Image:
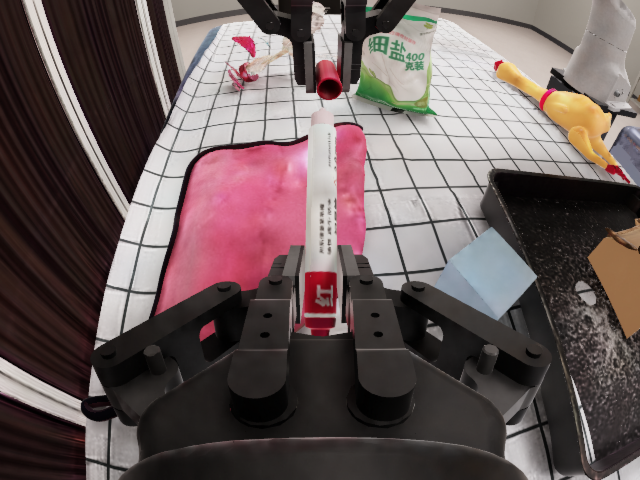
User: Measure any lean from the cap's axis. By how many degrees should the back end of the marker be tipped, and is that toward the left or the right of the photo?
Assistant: 8°, toward the right.
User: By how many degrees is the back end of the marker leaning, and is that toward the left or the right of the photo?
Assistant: 8°, toward the left.
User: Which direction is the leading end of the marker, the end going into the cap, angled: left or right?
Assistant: right
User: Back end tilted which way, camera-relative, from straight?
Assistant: Away from the camera.
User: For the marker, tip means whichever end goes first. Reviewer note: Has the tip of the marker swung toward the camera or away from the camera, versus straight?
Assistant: The tip has swung 24° toward the camera.
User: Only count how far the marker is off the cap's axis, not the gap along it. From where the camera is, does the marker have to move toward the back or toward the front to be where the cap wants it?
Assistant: back
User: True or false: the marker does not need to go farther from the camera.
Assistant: False
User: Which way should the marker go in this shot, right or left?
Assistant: It should go right.
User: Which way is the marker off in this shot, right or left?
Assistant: It's off to the left.
